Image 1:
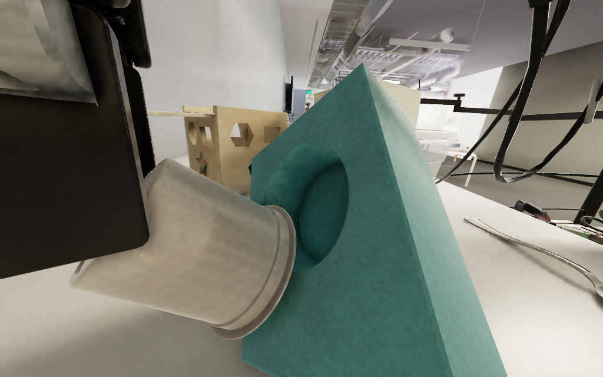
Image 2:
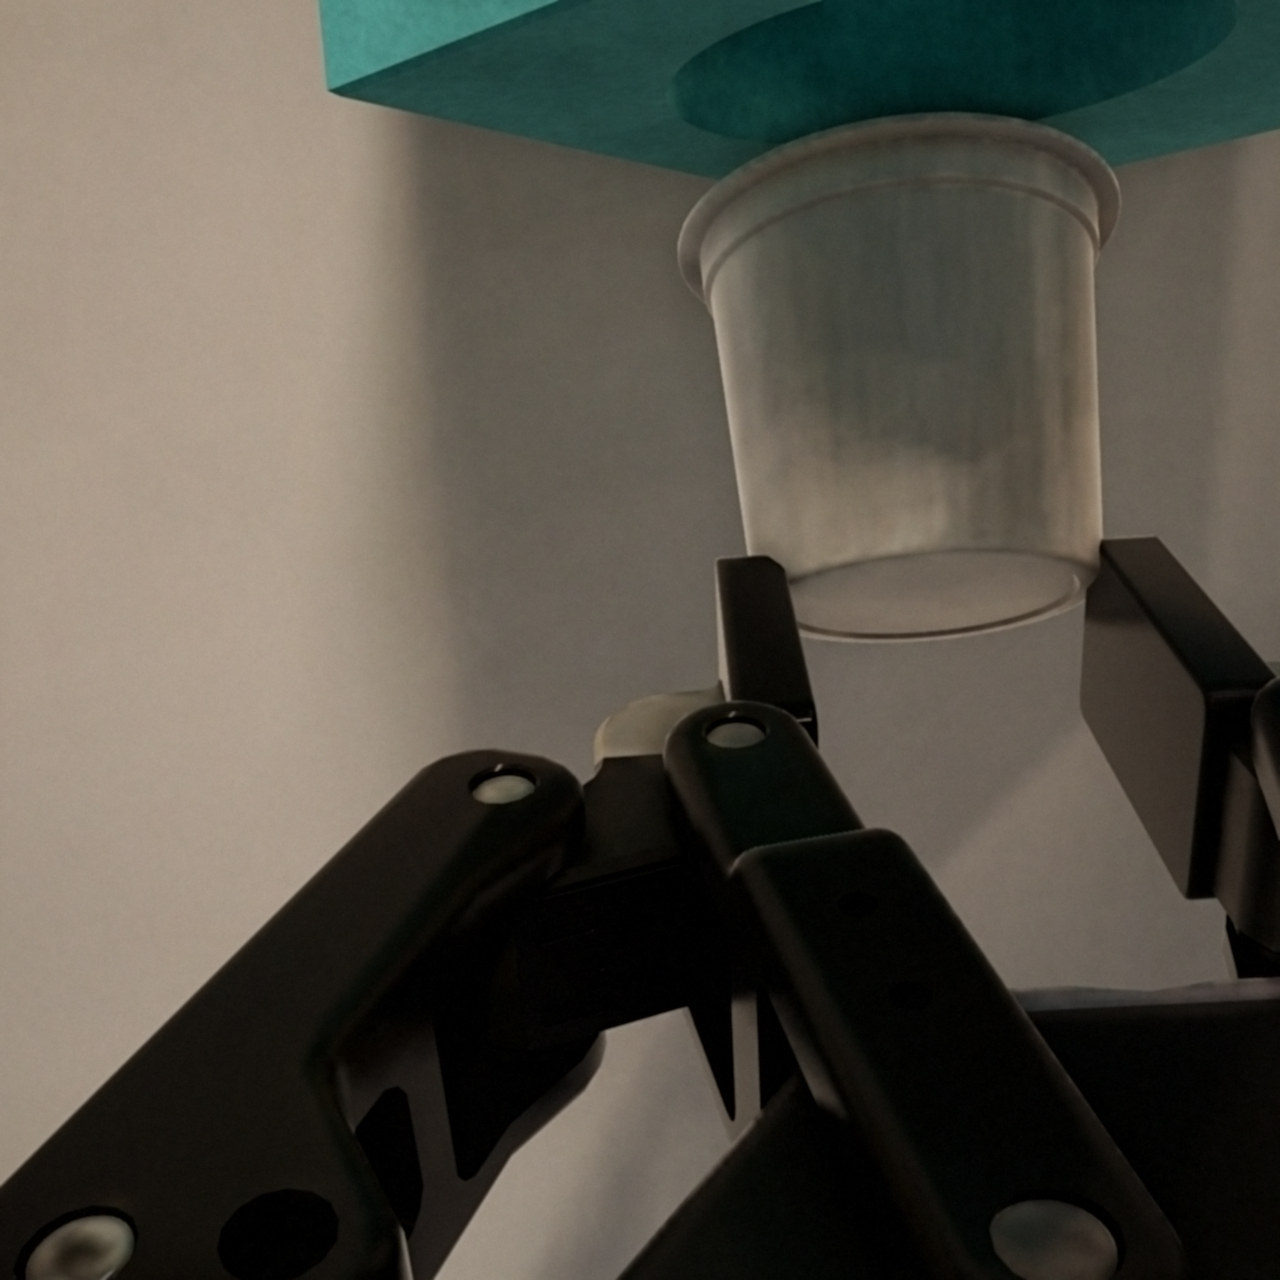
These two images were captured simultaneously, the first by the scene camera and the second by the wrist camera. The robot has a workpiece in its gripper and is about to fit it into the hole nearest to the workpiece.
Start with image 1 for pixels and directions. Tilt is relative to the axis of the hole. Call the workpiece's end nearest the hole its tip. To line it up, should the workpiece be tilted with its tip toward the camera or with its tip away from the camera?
Tilt it 5° with its tip toward the camera.
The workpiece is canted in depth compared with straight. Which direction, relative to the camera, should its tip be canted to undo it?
Toward the camera
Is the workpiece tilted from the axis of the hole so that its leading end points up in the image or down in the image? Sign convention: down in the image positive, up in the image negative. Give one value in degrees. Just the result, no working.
18
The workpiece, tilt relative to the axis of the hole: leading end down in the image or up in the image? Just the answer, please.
Down
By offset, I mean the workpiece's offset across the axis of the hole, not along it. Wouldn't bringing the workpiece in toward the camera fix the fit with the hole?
Yes
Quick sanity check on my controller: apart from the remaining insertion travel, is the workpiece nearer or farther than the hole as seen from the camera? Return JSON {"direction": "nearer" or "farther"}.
{"direction": "farther"}
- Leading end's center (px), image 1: x=248, y=261
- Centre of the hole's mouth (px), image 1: x=294, y=202
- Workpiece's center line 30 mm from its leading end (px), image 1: x=174, y=231
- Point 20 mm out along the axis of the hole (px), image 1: x=252, y=192
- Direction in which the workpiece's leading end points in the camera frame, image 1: [0.61, 0.52, 0.60]
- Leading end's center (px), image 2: x=894, y=238
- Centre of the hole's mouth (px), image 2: x=942, y=69
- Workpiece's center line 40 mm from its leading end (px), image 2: x=923, y=566
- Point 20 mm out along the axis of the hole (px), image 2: x=956, y=277
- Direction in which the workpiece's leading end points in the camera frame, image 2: [-0.04, -0.97, 0.25]
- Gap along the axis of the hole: 10.6 mm
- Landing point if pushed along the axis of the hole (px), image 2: x=887, y=145
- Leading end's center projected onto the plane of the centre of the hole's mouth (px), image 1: x=270, y=261
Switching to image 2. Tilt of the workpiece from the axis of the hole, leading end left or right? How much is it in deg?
Left, 1°
